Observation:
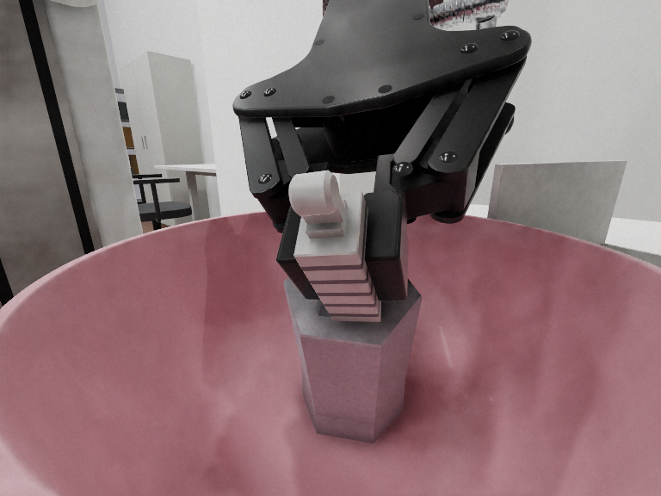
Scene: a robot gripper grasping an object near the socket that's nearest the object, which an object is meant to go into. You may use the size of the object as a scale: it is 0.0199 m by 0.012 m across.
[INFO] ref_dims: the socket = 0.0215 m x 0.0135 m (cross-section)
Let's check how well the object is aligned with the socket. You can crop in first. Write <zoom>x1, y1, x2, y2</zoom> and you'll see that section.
<zoom>210, 100, 530, 420</zoom>
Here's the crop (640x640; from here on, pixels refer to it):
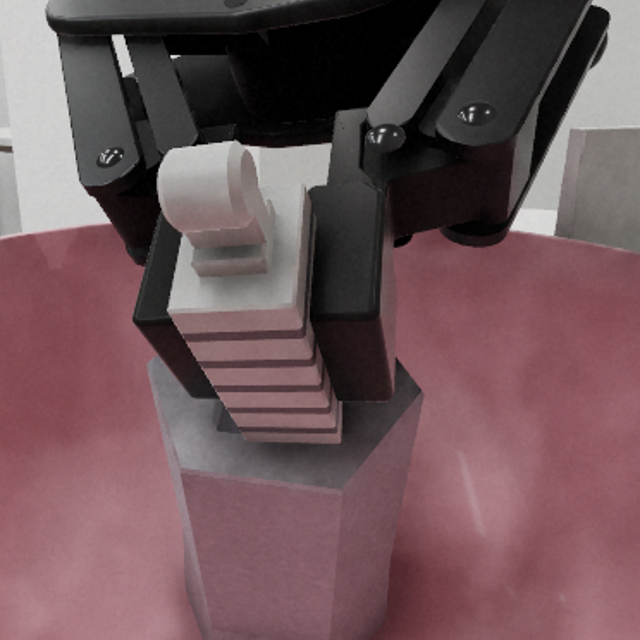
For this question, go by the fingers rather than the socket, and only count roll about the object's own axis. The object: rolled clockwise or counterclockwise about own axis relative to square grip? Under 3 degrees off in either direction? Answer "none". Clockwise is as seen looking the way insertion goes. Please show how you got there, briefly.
Across its leading end, its midline runs from (253, 369) to (343, 368)
Square in the fingers, that would run from (253, 368) to (343, 369)
So it's rolled about 1° counterclockwise
=> none
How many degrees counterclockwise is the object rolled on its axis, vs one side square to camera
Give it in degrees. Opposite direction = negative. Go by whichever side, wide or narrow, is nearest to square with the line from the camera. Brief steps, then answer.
Across its leading end, its midline runs from (253, 369) to (343, 368)
Square to the camera, that would run from (256, 388) to (338, 349)
So it's rolled about 27° clockwise
=> -27
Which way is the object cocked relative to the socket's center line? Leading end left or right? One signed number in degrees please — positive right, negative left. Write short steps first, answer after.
Leading end at (297, 368)
30 mm back along its center line: (230, 231)
If it were straight, that would be at (298, 160)
The difference has a component of 66.3 px left
At about 10.5 px/mm, that's 66.3 / 10.5 = 6.3 mm
Its tail end leans asin(6.3 / 30) = 12° that way, so its leading end points right
=> 12
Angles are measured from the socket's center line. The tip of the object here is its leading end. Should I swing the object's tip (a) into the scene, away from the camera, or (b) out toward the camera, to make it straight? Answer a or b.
b
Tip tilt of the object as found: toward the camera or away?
As found, the tip is tilted 18° away from the camera.
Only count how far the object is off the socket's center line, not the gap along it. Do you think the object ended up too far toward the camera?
Yes
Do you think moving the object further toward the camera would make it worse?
Yes
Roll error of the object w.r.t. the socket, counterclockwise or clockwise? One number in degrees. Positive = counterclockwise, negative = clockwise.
1
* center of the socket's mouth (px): (279, 375)
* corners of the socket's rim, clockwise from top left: (246, 320), (333, 328), (320, 444), (215, 431)
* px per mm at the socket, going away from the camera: 5.3
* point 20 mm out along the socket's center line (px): (276, 261)
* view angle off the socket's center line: 43 degrees
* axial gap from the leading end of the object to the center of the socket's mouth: 4.9 mm
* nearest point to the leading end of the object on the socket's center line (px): (278, 351)
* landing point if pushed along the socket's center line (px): (297, 393)
